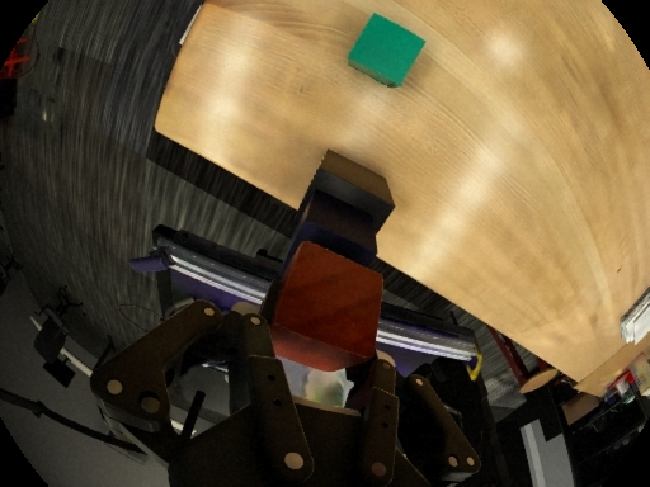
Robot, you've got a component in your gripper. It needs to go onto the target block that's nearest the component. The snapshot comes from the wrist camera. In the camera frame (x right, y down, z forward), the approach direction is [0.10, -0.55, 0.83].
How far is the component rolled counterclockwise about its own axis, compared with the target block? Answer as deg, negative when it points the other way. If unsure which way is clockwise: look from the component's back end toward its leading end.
0

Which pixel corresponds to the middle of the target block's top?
(324, 265)

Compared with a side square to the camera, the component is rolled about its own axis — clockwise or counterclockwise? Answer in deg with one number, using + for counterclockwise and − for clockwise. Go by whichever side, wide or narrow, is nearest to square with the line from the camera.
-16

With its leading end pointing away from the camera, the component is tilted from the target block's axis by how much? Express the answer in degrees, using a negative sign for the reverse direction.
-15

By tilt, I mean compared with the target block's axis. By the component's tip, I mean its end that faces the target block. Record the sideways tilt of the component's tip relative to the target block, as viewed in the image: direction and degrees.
Right, 6°

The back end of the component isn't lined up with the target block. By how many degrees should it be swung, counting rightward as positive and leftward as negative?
+6°

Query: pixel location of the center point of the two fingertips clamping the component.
(314, 310)

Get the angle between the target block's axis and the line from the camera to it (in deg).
39

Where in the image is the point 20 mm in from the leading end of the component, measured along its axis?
(319, 306)

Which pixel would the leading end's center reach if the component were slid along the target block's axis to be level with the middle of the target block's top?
(328, 267)

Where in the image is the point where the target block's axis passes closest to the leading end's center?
(323, 276)

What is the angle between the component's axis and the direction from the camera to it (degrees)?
57

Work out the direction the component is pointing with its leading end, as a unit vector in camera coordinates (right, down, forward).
[0.22, -0.73, 0.65]

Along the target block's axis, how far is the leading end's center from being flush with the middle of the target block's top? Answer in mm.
11 mm

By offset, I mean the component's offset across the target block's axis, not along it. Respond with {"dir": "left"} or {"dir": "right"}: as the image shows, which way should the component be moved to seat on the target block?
{"dir": "left"}

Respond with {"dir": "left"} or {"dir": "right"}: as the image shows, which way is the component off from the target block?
{"dir": "right"}

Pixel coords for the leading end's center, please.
(327, 278)

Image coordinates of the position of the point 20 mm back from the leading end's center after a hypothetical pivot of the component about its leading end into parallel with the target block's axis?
(324, 301)
